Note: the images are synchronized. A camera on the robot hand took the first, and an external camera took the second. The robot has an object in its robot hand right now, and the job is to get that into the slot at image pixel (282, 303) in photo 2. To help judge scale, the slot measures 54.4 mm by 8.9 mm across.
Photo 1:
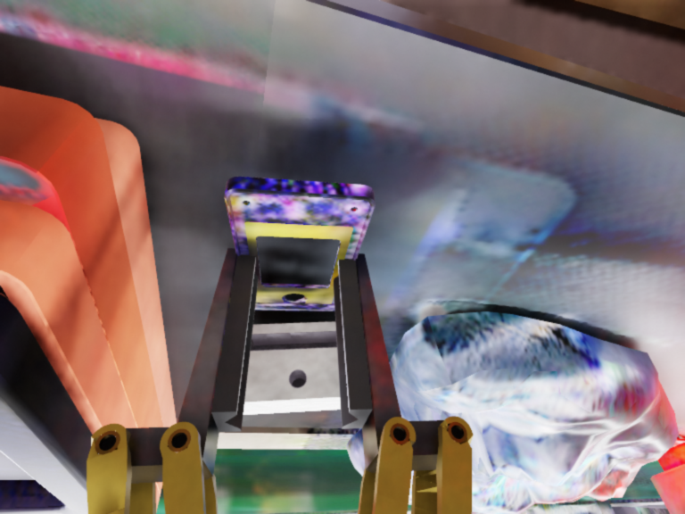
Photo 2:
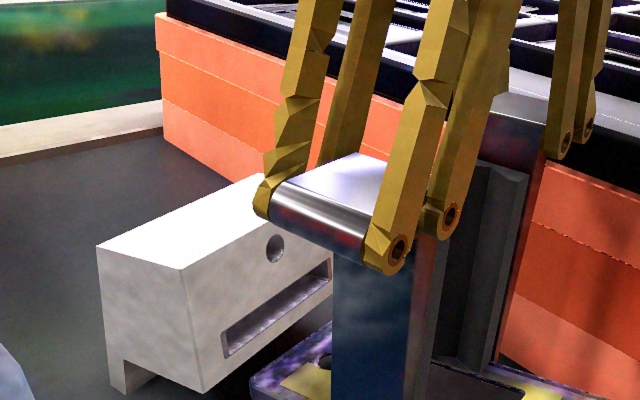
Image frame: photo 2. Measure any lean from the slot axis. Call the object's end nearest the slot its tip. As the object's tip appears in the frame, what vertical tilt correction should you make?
Tip tilted down
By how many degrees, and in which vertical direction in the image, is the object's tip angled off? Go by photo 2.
2° up
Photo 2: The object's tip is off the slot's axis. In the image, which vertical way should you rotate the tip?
Down
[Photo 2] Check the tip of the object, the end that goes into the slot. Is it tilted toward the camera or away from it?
Away from it
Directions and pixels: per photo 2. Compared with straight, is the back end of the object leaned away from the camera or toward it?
Toward the camera
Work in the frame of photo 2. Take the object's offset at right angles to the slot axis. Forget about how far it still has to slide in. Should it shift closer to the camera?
Yes
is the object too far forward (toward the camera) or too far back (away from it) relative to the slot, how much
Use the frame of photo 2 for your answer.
too far back, 14 mm
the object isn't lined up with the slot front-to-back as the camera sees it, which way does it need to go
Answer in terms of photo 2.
forward, toward the camera
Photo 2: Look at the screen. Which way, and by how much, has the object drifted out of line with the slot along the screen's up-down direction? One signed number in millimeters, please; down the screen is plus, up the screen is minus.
+14 mm
